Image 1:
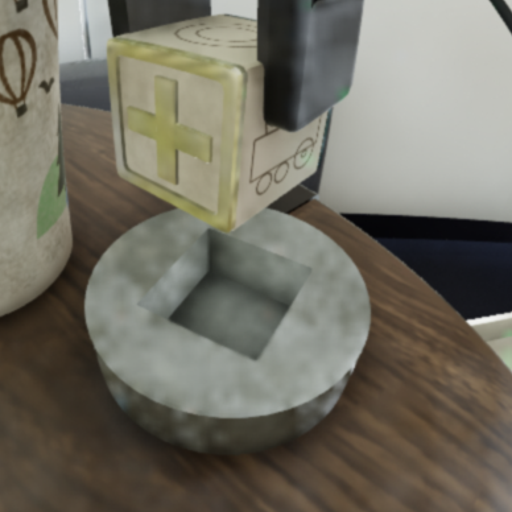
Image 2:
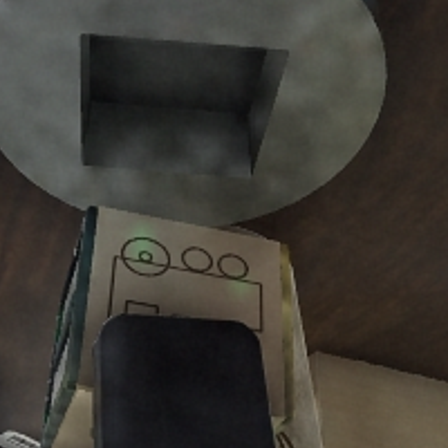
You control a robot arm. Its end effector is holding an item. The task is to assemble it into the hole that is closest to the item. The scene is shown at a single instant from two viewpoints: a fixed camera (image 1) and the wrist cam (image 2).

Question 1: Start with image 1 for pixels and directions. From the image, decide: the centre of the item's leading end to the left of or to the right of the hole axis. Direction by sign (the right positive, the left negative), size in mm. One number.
-3.0
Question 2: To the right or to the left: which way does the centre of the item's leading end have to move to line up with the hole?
Right
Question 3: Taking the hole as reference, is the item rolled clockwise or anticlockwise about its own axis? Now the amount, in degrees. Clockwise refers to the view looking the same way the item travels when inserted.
10.1 deg clockwise
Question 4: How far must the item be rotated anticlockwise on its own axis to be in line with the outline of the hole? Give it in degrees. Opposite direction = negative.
+10.1
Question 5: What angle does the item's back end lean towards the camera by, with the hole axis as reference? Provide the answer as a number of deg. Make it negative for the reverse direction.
-0.2
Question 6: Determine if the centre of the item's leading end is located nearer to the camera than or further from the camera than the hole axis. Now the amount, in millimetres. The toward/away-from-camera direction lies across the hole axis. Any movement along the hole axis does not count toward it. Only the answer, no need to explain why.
1.7 mm further
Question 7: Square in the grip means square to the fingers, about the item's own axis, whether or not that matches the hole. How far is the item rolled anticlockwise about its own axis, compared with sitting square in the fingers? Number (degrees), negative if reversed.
-0.5
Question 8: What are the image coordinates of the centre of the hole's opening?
(229, 285)
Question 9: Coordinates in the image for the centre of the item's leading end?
(221, 171)
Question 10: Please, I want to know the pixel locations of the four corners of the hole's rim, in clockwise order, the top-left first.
(208, 227), (313, 268), (256, 361), (136, 304)
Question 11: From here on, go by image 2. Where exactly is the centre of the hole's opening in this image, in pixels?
(174, 114)
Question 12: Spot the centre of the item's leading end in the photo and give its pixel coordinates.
(165, 272)
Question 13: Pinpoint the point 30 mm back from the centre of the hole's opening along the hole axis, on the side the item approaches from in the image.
(168, 251)
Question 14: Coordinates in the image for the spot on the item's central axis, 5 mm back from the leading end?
(163, 297)
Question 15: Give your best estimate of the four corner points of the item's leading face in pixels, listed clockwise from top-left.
(88, 200), (290, 241), (224, 327), (60, 298)
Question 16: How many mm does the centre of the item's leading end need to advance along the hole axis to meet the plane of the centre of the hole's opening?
31.8 mm
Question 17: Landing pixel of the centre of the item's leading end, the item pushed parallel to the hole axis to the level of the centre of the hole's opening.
(172, 127)
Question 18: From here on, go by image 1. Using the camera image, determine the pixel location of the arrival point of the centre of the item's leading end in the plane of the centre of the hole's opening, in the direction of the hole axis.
(217, 280)
